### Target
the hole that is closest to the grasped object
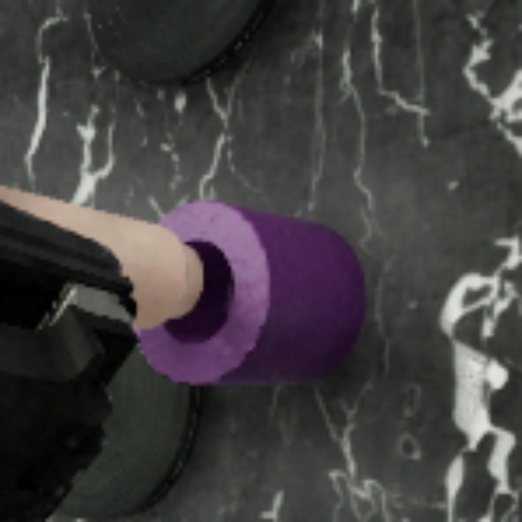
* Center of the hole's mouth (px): (193, 291)
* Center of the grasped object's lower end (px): (177, 281)
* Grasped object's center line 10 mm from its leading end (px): (153, 277)
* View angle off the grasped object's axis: 44 degrees
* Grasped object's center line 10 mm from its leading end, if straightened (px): (153, 278)
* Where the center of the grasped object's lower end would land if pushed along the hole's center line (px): (194, 283)

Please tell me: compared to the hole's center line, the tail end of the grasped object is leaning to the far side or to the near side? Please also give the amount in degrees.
0 degrees

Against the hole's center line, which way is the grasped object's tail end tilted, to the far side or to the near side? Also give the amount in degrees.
0 degrees
